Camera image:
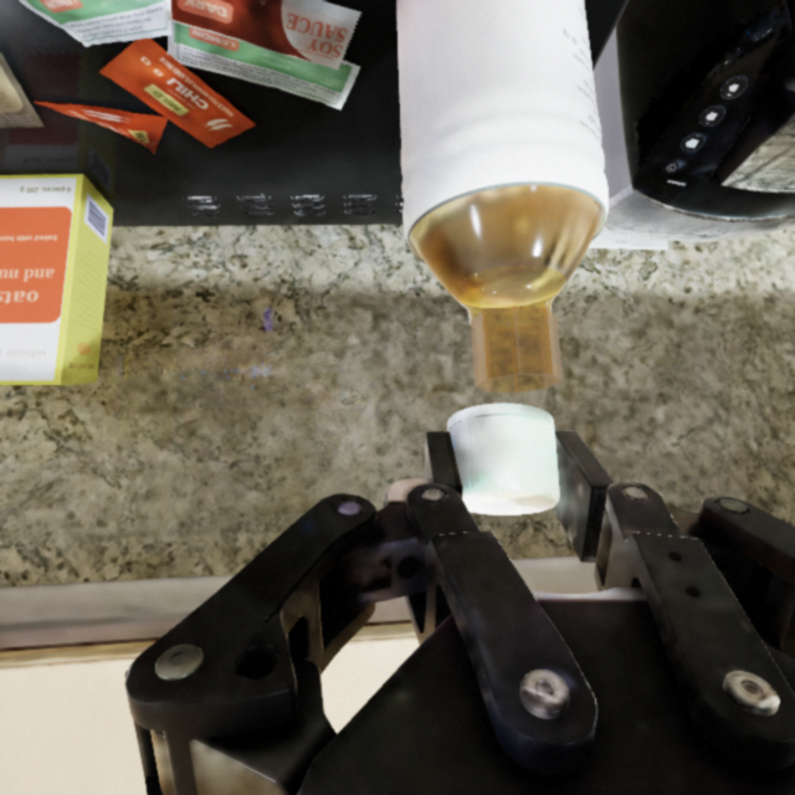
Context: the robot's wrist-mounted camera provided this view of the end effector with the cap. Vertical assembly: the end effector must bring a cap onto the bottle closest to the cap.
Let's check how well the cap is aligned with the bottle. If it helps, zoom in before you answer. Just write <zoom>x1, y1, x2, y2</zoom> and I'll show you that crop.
<zoom>380, 300, 620, 540</zoom>
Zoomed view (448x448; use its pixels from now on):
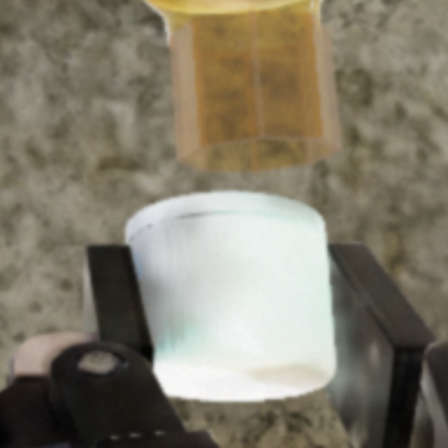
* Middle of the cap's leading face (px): (223, 229)
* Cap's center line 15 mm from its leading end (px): (225, 318)
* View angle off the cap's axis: 68°
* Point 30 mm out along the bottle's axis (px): (274, 338)
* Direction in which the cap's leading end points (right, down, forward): [0.05, -0.91, 0.42]
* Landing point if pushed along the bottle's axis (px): (217, 155)
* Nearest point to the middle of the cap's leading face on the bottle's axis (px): (264, 230)
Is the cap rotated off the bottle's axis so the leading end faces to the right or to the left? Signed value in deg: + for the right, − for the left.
3
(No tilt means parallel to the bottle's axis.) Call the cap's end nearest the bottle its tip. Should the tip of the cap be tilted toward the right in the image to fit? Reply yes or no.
no
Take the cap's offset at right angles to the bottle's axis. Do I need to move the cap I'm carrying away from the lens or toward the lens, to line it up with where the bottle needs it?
I need to move it away from the lens.
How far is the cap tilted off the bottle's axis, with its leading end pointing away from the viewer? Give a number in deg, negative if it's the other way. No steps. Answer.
14
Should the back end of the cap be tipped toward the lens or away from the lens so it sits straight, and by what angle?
Away from the lens, 14°
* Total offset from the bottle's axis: 7.7 mm
